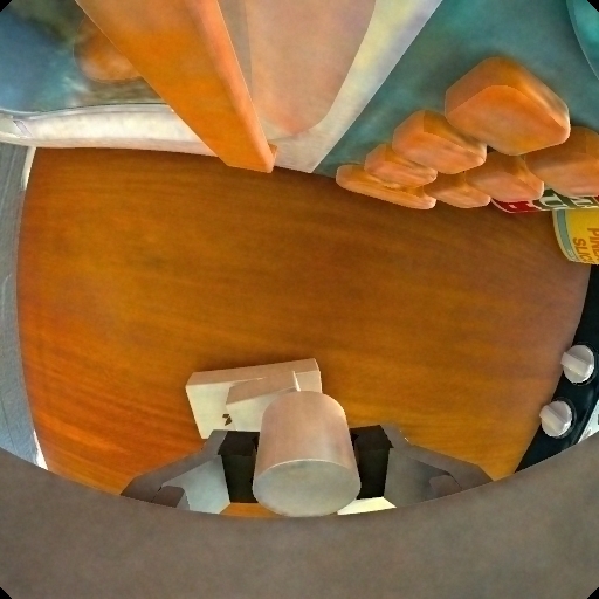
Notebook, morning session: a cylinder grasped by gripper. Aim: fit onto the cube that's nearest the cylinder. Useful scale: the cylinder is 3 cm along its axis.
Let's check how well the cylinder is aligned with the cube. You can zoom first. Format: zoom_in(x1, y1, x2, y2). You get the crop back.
zoom_in(170, 290, 410, 530)
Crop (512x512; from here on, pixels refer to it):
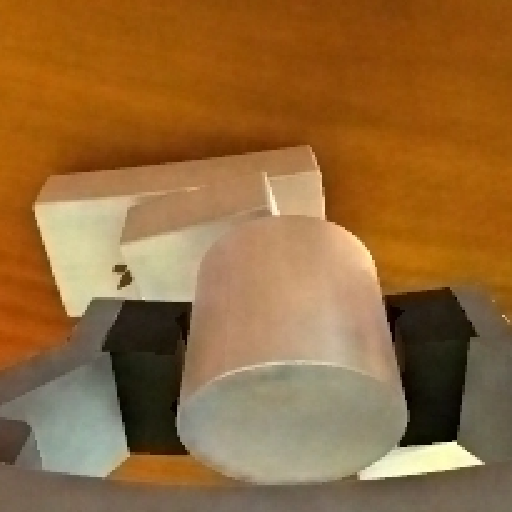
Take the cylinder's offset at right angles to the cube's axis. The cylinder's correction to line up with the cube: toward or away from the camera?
Away
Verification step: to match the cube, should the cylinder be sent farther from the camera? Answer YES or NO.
YES
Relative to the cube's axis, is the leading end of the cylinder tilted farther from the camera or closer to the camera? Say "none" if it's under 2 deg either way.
closer
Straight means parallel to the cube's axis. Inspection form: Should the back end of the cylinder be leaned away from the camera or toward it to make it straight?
The back end should be leaned 5° toward the camera.
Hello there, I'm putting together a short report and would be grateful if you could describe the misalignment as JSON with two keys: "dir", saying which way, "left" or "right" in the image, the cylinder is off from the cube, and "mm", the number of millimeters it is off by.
{"dir": "right", "mm": 12}
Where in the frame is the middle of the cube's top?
x=218, y=289
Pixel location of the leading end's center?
x=286, y=284
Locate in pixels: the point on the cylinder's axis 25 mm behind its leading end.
x=291, y=405
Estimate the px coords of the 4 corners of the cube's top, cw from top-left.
x=115, y=245, x=271, y=204, x=313, y=324, x=172, y=359
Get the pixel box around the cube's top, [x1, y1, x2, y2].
[115, 204, 313, 359]
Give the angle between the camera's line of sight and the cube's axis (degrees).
37 deg
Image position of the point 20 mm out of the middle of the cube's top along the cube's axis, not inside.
x=220, y=359
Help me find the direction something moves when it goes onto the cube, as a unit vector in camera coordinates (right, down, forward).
[-0.10, -0.20, 0.98]
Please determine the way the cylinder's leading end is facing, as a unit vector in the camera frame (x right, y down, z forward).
[-0.01, -0.29, 0.96]
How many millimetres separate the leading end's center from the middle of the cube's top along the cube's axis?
14 mm
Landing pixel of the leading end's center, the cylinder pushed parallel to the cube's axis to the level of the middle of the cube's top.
x=277, y=239
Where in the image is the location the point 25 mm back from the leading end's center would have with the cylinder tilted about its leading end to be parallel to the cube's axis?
x=308, y=393
